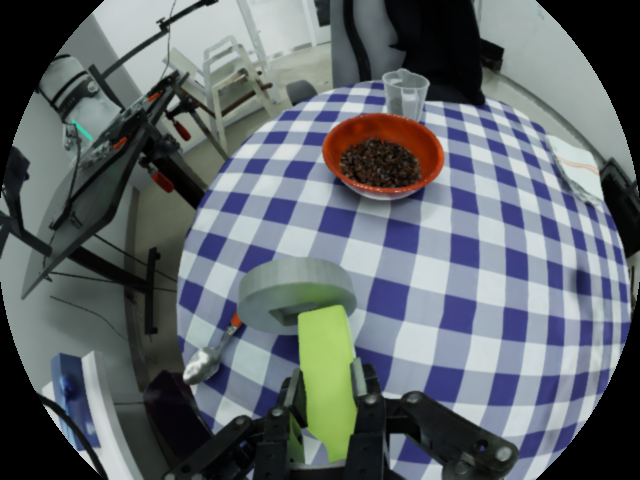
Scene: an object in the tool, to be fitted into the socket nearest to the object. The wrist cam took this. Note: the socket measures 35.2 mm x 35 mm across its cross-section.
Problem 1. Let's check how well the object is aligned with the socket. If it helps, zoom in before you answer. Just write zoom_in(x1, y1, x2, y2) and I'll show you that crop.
zoom_in(210, 220, 470, 480)
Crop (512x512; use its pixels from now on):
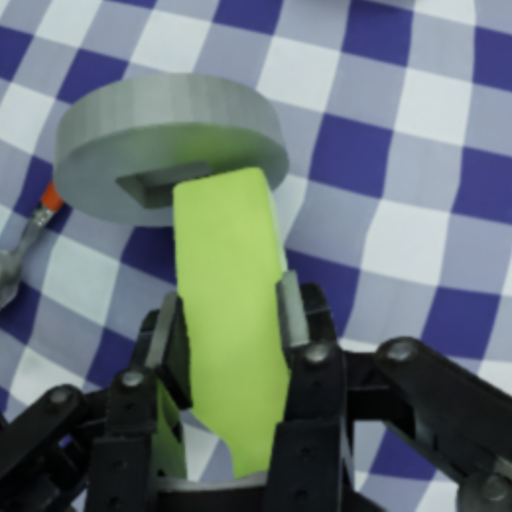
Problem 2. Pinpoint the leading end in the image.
[226, 192]
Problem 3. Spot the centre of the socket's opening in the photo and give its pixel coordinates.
[172, 187]
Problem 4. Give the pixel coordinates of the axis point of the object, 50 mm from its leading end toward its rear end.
[241, 319]
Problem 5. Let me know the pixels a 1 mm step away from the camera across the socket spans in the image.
1.1
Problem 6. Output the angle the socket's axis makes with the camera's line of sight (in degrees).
65°
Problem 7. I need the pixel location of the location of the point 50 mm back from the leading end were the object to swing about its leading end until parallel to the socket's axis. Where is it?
[247, 320]
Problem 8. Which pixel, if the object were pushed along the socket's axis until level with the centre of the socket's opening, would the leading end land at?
[224, 183]
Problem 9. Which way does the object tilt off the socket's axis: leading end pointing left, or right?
right
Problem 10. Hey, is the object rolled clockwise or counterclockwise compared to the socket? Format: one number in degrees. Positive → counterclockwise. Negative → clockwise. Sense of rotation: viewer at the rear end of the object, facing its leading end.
+1
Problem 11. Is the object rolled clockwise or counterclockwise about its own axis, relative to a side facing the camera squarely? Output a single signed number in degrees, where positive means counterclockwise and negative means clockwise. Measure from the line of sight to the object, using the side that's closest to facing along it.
+11
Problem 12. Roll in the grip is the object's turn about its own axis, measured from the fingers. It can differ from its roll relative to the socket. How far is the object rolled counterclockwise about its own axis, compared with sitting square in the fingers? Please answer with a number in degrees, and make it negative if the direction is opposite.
+2
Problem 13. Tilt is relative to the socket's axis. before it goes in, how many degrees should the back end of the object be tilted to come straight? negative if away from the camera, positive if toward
-5°
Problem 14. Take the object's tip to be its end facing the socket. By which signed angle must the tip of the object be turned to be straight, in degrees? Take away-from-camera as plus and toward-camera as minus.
-5°
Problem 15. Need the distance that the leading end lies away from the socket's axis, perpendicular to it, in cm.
2.00 cm
